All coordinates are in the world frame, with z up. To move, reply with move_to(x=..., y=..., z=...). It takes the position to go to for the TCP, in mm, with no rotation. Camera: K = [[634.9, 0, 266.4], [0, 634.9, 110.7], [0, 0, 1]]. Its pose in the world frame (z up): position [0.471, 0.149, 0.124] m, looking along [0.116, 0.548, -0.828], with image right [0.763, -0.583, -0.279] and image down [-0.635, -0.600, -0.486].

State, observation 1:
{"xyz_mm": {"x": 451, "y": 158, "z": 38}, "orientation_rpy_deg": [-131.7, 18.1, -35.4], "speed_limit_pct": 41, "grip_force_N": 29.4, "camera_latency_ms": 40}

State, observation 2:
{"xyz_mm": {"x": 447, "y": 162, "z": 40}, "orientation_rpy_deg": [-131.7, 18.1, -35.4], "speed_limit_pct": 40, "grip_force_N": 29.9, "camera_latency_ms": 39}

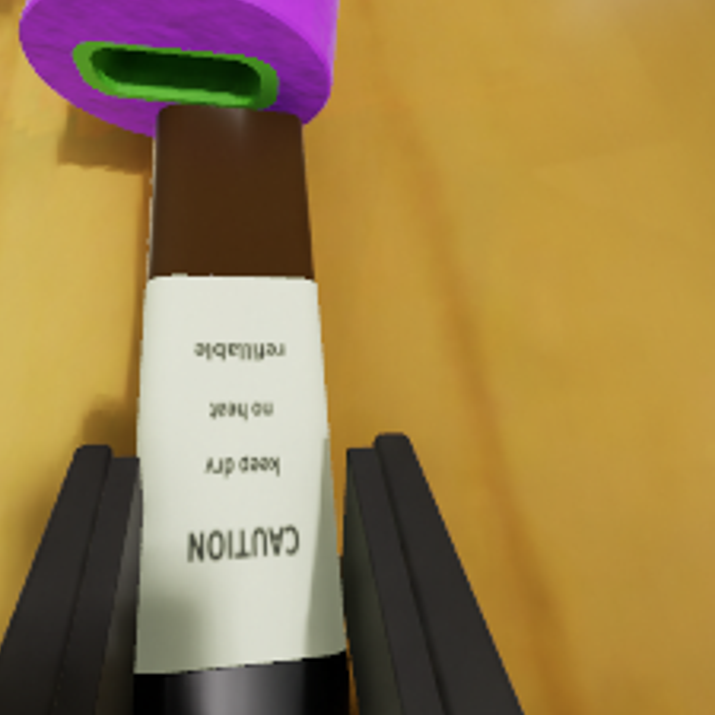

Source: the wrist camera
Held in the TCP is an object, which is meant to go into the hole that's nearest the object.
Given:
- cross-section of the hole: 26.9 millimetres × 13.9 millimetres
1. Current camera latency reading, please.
39 ms

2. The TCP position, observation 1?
{"x": 451, "y": 158, "z": 38}
